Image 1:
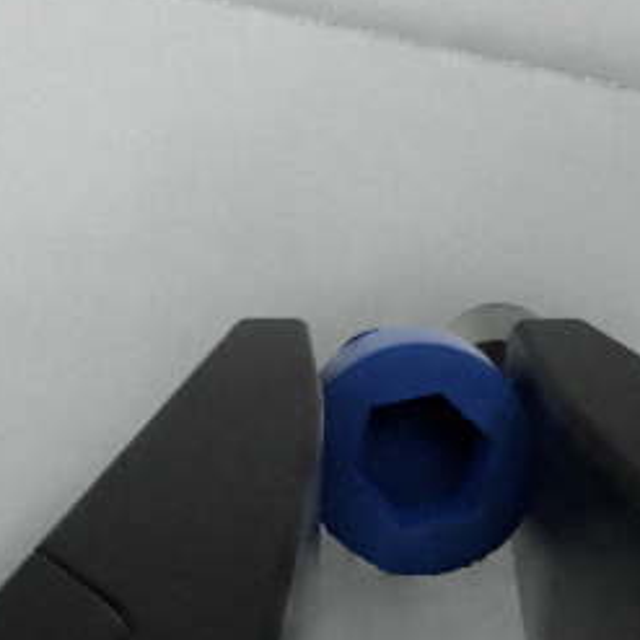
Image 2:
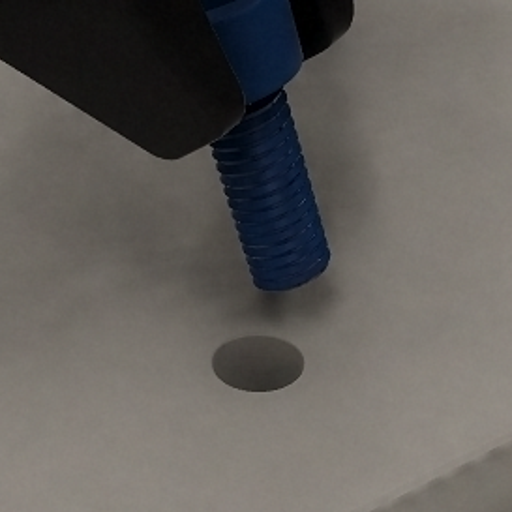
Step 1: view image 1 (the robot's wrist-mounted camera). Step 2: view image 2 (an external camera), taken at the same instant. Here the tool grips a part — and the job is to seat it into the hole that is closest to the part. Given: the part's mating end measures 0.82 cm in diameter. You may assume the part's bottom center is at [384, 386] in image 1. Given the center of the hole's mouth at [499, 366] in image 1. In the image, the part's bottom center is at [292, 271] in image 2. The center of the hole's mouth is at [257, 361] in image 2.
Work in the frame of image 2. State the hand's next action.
Tilt the part's back end 17 degrees right and 6 degrees toward the camera, pivoting on its bottom. Shift the part 0.30 cm left and 0.77 cm toward the camera. Then push it straight in.
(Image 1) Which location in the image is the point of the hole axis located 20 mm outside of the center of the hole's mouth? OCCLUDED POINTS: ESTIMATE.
[504, 311]
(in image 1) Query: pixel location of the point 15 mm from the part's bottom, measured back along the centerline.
[401, 419]
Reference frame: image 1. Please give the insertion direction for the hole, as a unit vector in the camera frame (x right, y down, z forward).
[0.15, 0.30, 0.94]
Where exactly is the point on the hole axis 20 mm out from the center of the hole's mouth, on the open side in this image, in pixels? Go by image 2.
[264, 185]
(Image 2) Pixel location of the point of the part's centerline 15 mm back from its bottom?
[252, 135]
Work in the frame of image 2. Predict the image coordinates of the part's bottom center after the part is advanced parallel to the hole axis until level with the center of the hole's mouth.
[289, 315]
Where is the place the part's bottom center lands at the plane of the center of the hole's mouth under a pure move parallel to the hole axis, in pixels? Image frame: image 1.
[387, 398]
